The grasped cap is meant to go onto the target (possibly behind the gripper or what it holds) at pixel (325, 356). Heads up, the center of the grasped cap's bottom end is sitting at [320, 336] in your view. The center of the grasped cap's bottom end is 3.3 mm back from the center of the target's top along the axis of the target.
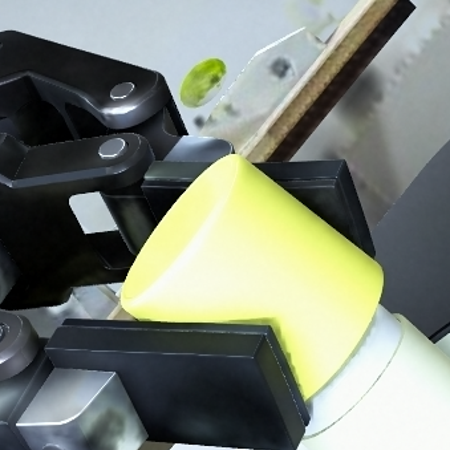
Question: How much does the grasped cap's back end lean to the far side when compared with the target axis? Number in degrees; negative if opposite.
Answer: -5
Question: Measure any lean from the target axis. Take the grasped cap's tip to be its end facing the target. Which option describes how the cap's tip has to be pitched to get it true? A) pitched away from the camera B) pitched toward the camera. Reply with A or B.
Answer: B
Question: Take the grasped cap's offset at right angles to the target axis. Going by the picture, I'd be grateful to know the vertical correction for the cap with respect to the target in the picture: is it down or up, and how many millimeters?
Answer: Down, 1.9 mm
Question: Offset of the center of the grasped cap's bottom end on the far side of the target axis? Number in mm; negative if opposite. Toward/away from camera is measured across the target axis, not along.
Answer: -1.7
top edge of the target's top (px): [375, 299]
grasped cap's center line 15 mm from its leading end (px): [249, 283]
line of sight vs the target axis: 74 deg
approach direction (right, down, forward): [0.73, 0.64, 0.25]
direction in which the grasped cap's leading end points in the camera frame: [0.75, 0.57, 0.32]
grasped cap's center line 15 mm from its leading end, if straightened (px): [252, 277]
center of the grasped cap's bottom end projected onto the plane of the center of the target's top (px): [335, 349]
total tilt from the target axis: 6 deg
